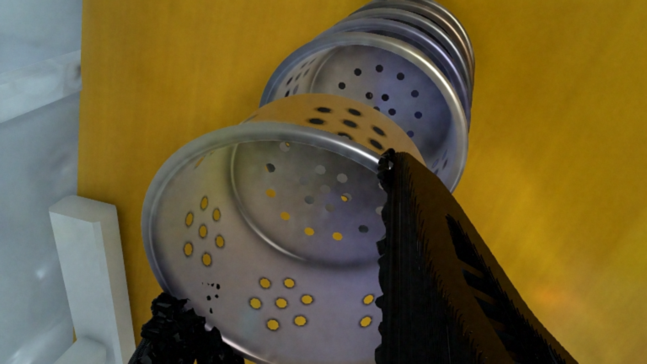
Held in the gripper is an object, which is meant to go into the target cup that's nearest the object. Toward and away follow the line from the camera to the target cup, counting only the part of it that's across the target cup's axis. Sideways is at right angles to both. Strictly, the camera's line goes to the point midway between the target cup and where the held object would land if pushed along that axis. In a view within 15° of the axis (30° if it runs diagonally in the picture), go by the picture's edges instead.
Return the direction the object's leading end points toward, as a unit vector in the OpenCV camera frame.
[0.22, -0.53, 0.82]

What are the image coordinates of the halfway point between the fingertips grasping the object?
(289, 233)

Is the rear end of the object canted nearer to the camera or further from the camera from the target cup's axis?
Further

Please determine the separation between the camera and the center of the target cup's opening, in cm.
17.1 cm

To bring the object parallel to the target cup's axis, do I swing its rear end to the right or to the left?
Left

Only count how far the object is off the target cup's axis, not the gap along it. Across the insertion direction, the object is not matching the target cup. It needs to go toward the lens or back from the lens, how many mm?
Toward the lens, 0.6 mm.

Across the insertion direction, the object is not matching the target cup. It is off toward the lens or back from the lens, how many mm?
Back from the lens, 0.6 mm.

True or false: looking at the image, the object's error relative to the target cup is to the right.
False

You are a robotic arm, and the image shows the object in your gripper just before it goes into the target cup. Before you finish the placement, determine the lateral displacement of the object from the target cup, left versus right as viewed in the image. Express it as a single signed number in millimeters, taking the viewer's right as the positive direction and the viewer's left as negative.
-0.8 mm

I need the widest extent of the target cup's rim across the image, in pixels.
196 px

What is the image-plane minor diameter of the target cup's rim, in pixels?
179 px

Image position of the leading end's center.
(325, 188)

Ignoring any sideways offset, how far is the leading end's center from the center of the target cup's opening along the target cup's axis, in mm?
33.9 mm

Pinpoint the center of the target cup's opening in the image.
(355, 143)

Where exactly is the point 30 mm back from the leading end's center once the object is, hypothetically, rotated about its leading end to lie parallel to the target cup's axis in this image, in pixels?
(290, 246)

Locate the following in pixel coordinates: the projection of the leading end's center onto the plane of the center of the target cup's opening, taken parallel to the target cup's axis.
(353, 143)

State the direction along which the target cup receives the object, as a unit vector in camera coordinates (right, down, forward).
[0.28, -0.44, 0.85]
